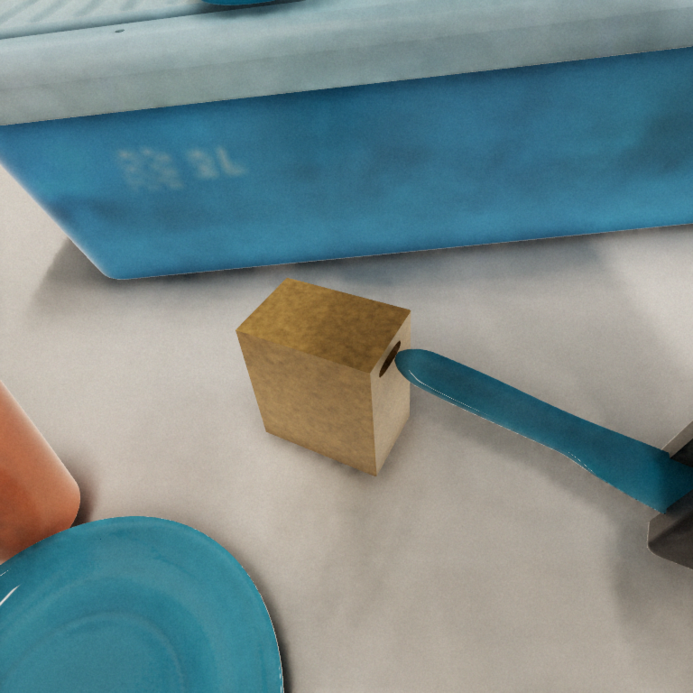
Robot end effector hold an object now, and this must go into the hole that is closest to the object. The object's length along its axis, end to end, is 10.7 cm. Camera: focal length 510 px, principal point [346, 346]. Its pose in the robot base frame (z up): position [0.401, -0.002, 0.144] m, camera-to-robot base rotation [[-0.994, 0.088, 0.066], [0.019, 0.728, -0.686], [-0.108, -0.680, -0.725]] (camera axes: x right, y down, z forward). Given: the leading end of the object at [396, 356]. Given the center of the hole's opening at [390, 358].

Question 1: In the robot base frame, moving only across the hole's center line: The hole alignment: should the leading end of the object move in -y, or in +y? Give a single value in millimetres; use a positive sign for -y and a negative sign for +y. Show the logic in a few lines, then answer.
Move down in the image ≈ 1.2 mm, along [0.37, 0.69, -0.62]
Move away from the camera ≈ -1.3 mm, along [-0.30, -0.55, -0.78]
y: 1.2 × 0.69 + -1.3 × -0.55 = 1.5 mm
Final answer: -1.5

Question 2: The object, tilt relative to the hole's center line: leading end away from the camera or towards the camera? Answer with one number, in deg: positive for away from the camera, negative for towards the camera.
-8

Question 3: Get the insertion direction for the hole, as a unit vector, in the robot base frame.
[0.88, -0.48, 0.00]

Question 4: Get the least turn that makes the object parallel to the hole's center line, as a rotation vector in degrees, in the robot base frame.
[5, 10, 0]

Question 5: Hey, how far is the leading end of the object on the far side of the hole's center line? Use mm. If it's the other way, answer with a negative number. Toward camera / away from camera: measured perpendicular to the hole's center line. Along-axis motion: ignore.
1.3

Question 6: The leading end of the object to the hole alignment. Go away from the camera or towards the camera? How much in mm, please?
towards, 1.3 mm

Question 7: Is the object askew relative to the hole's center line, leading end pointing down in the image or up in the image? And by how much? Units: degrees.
up, 7°
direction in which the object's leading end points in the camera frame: [-0.88, -0.40, 0.24]
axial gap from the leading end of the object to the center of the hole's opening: 1.1 mm
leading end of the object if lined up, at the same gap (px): [394, 359]
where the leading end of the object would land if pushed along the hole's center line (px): [392, 354]
